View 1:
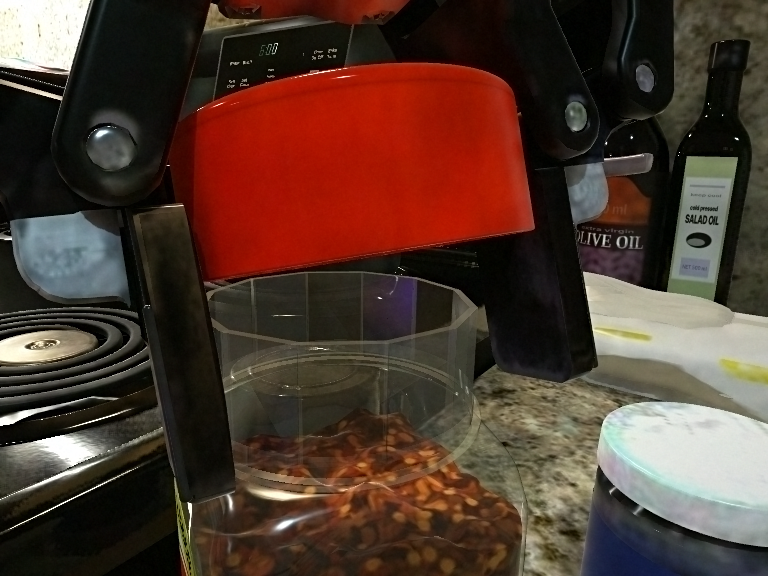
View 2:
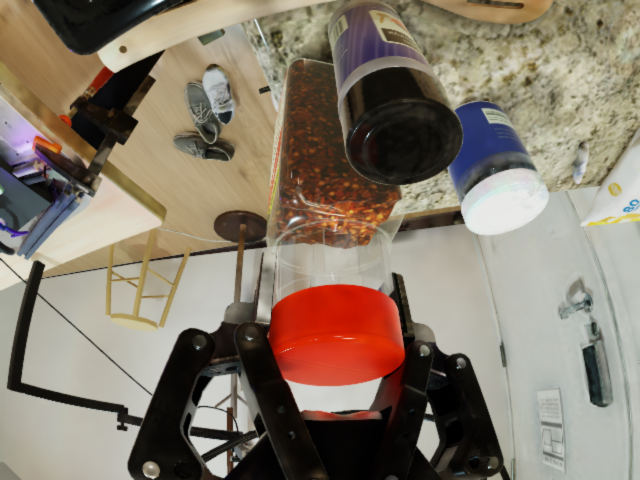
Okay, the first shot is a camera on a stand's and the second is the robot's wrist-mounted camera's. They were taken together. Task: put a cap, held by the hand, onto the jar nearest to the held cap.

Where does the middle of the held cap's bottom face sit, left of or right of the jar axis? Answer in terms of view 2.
Left
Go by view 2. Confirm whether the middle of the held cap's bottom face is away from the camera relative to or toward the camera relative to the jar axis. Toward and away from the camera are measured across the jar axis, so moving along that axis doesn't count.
Away
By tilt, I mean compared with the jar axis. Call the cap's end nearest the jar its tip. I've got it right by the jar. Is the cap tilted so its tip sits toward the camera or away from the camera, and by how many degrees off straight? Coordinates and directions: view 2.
Tip away from the camera, 15°
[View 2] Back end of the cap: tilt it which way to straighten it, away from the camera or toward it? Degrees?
Away from the camera, 15°
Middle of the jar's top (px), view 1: (337, 299)
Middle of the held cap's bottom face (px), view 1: (363, 257)
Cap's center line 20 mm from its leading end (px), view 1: (344, 138)
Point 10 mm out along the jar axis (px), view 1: (337, 245)
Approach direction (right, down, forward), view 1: [-0.02, 0.97, 0.24]
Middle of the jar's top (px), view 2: (334, 295)
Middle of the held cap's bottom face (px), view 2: (334, 320)
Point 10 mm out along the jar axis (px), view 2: (335, 318)
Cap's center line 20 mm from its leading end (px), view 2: (336, 363)
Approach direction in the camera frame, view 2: [-0.03, -0.87, 0.48]
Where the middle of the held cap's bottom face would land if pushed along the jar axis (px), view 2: (333, 301)
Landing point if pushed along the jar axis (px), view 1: (363, 308)
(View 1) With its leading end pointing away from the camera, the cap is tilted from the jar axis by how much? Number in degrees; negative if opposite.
-11
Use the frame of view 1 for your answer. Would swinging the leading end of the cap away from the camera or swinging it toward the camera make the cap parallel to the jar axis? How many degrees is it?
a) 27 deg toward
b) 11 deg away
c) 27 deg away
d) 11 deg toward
b
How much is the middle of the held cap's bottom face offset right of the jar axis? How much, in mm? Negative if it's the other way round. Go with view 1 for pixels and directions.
4.5
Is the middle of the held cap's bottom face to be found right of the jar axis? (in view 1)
Yes
